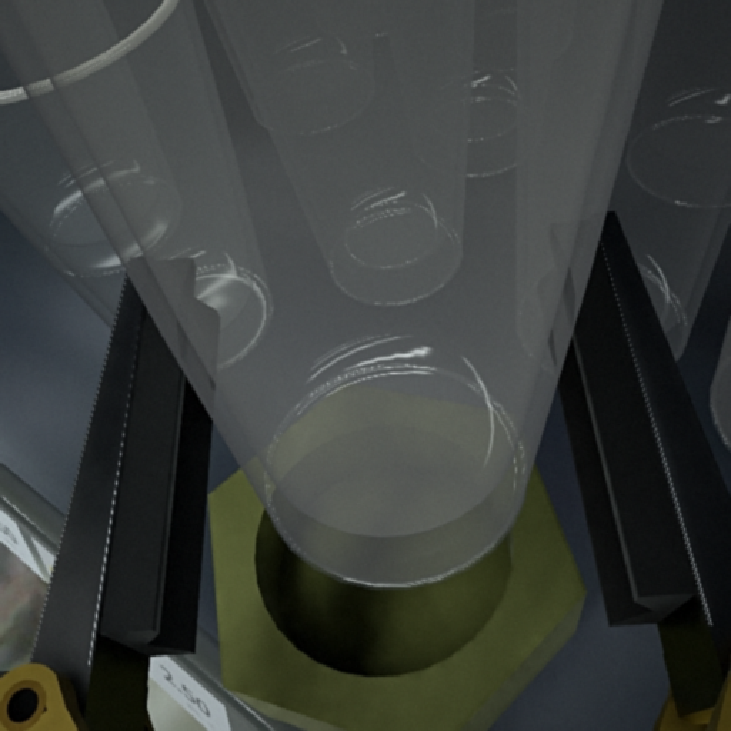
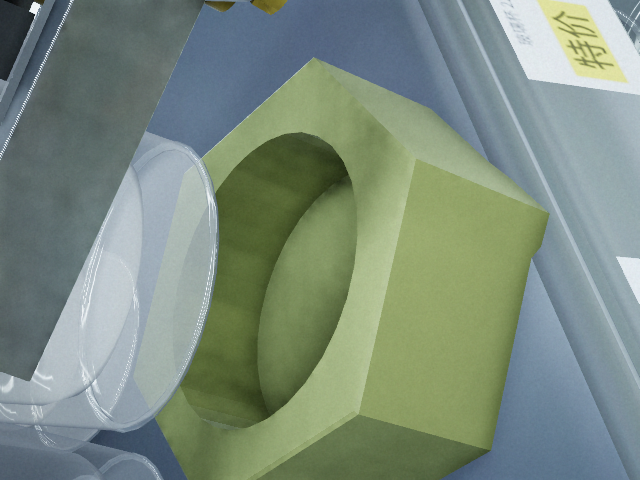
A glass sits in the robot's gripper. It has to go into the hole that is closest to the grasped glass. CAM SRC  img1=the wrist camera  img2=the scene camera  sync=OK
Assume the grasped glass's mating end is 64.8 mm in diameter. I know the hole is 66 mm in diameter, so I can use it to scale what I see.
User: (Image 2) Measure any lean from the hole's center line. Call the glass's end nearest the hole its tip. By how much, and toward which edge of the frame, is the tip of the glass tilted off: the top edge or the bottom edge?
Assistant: 4° toward the top edge
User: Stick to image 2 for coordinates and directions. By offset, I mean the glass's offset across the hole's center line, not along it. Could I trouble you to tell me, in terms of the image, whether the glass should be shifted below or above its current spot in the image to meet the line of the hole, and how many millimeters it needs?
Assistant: Above, 9 mm
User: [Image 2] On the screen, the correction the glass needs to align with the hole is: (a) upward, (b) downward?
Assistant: (a) upward
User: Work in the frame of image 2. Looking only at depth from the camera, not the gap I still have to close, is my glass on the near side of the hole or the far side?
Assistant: It's on the far side.
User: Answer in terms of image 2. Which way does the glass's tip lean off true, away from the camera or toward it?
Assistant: Toward
